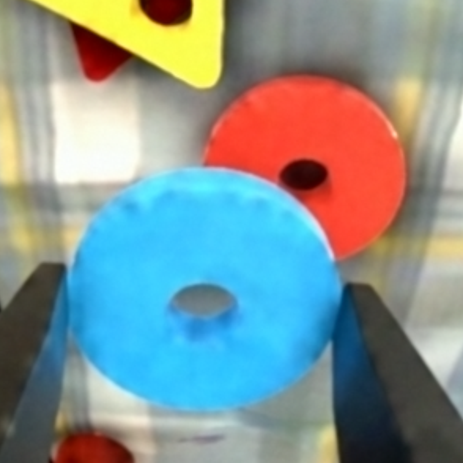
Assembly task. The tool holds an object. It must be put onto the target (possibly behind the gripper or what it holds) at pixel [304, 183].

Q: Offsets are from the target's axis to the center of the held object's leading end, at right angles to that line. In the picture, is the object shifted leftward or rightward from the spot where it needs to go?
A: It's shifted leftward.

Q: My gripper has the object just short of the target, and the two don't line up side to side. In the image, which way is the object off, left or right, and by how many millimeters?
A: Left, 18.3 mm

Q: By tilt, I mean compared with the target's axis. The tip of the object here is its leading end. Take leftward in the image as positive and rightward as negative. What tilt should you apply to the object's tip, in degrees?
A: -6°

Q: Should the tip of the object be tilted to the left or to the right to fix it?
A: The tip should be tilted to the right.

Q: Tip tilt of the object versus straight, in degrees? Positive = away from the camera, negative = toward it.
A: +3°

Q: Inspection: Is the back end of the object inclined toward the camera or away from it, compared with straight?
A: The back end is inclined 3° toward the camera.

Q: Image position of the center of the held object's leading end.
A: (203,287)

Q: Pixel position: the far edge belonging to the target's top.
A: (297,266)

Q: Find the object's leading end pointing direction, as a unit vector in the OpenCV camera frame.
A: [-0.05, -0.61, 0.79]

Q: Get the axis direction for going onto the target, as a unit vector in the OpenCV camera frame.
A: [0.05, -0.65, 0.76]

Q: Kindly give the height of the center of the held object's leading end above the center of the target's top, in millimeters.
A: 37.2 mm

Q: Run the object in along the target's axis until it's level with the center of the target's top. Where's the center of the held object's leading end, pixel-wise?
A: (219,181)

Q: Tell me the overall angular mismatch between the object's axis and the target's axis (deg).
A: 6°
